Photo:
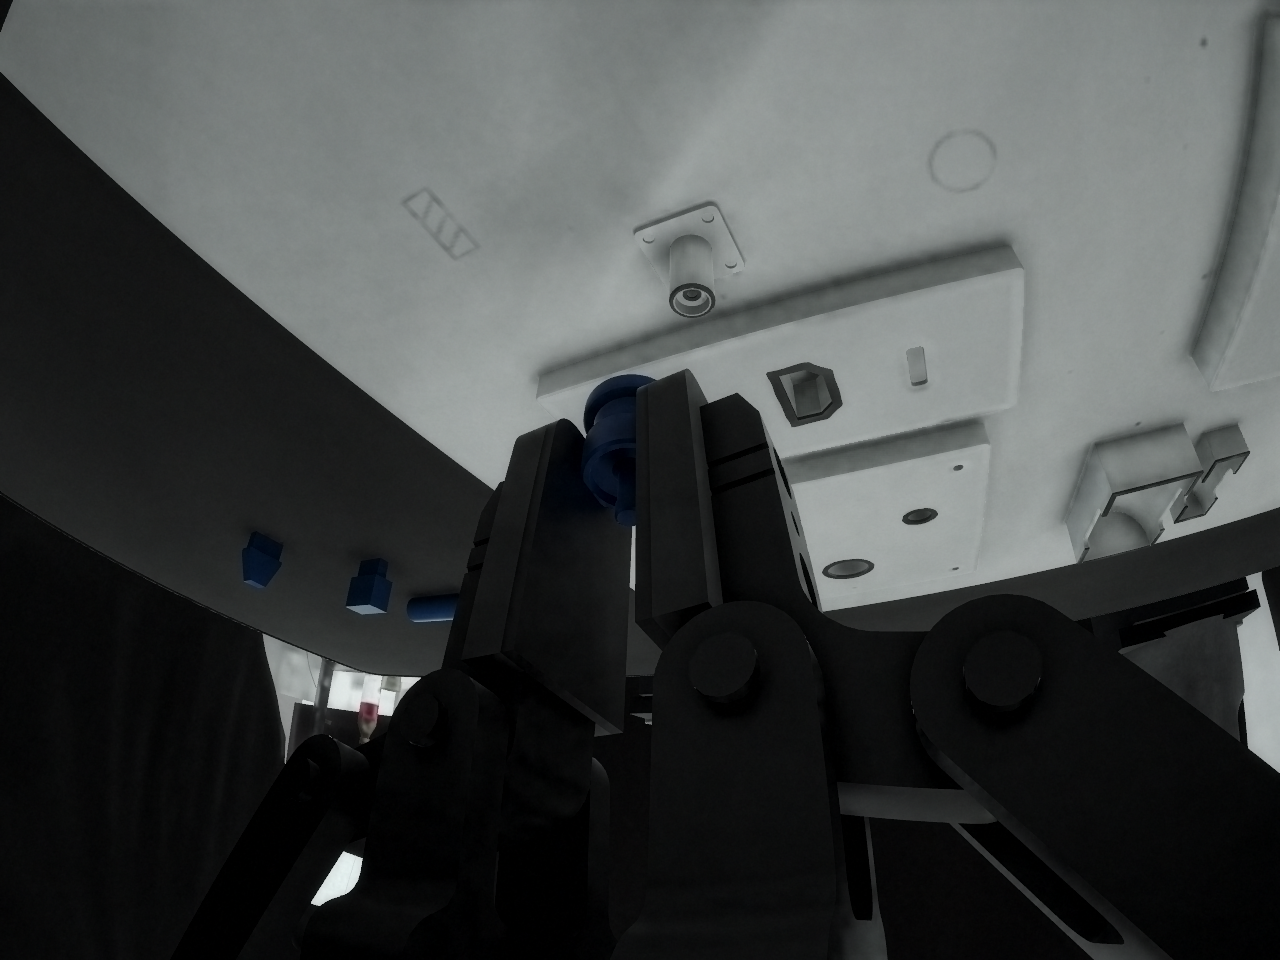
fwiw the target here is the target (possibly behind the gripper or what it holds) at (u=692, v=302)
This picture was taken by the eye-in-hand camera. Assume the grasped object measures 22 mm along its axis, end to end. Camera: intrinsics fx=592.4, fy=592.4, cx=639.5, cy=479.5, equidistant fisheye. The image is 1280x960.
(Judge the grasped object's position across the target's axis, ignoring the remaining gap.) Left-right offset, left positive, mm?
9.5 mm
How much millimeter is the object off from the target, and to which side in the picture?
9.5 mm to the left
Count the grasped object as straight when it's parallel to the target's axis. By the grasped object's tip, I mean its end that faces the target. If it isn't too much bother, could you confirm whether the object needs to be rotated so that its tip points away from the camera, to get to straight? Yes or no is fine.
No
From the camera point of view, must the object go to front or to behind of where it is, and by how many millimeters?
To behind, 0.8 mm
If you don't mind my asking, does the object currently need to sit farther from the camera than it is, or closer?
farther
